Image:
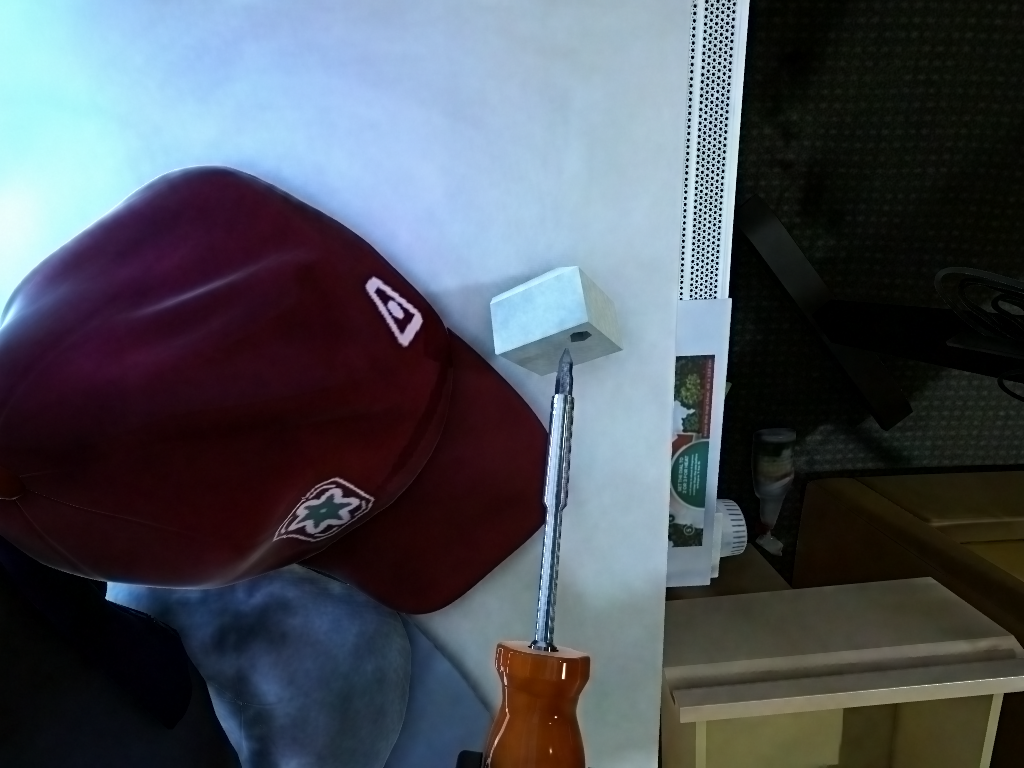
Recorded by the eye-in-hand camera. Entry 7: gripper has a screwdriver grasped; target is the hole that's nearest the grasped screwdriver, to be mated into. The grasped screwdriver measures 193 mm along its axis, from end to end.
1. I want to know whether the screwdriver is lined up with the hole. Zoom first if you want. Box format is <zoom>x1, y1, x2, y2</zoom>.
<zoom>520, 310, 640, 430</zoom>
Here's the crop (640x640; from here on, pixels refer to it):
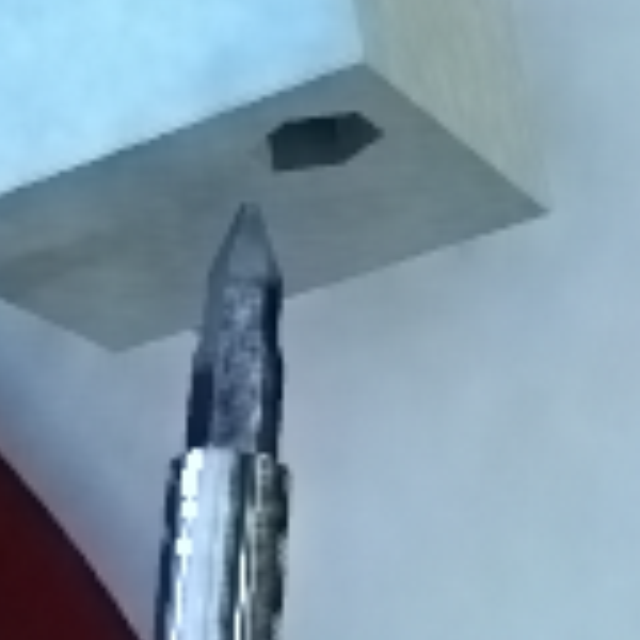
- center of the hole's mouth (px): (314, 142)
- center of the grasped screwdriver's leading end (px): (250, 206)
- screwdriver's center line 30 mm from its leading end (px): (221, 580)
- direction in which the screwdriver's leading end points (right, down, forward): [0.11, -0.92, 0.38]
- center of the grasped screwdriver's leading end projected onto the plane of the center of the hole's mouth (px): (245, 177)
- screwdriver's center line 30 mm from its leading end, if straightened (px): (312, 586)
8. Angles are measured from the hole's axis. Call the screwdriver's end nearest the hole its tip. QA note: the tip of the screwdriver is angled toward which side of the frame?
Right
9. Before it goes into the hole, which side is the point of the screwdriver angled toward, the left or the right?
It's angled toward the right.
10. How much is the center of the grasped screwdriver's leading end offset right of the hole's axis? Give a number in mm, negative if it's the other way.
-5.5
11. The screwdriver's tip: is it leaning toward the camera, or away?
away
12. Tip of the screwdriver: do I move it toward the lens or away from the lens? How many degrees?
Toward the lens, 5°
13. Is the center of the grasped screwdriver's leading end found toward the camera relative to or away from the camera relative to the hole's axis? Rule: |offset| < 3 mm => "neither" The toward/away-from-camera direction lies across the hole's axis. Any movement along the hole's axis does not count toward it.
away
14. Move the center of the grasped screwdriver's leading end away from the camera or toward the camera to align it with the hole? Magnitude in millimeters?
toward, 4.0 mm
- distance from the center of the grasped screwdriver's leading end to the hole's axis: 6.8 mm
